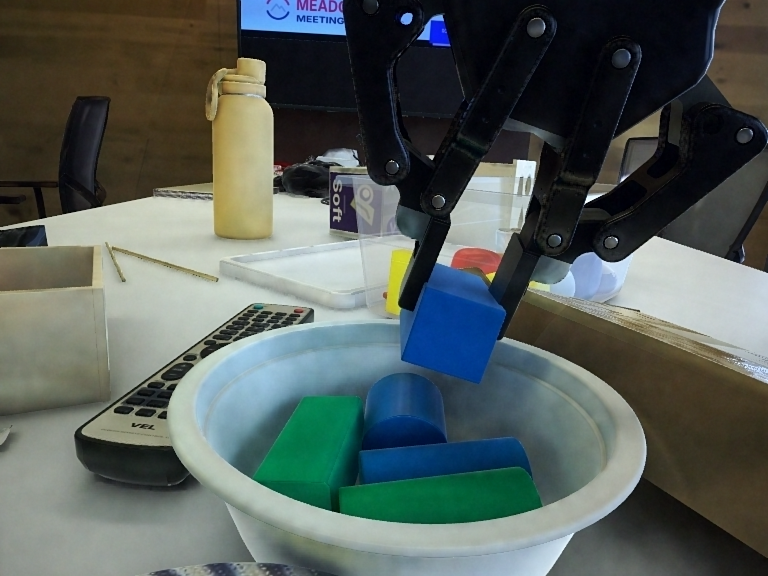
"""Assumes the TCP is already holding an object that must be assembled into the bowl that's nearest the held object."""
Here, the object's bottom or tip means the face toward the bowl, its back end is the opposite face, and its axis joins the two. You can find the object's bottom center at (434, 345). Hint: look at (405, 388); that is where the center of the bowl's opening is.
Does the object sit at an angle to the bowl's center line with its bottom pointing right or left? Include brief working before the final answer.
Bottom at (434, 345)
20 mm back along its center line: (449, 301)
If it were straight, that would be at (437, 299)
The difference has a component of 12.1 px right
At about 2.48 px/mm, that's 12.1 / 2.48 = 4.9 mm
Its back end leans asin(4.9 / 20) = 14° that way, so its bottom points left
So: left
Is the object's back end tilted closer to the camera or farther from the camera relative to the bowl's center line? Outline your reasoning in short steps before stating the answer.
Bottom at (434, 345)
20 mm back along its center line: (449, 301)
If it were straight, that would be at (437, 299)
The difference has a component of 0.4 px farther from the camera
At about 0.65 px/mm, that's 0.4 / 0.65 = 0.6 mm
Its back end leans asin(0.6 / 20) = 2° that way, so its bottom points closer to the camera
So: farther
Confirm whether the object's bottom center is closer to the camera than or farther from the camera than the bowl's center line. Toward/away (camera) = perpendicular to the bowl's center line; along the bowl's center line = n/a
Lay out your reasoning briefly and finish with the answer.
Bottom at (434, 345), bowl at (405, 388)
Gap along the axis ≈ 4.0 mm
Pushed straight in, it lands at (433, 354)
Its miss has a component of 36.4 px farther from the camera
Scale that way ≈ 1.02 px/mm
Offset = 36.4 / 1.02 = 35.7 mm
So: farther
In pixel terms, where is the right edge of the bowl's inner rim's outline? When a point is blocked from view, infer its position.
(608, 407)
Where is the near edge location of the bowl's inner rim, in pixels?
(387, 520)
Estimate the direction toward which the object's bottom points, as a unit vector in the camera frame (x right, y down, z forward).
[-0.30, 0.93, 0.23]
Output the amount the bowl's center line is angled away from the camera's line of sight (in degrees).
65
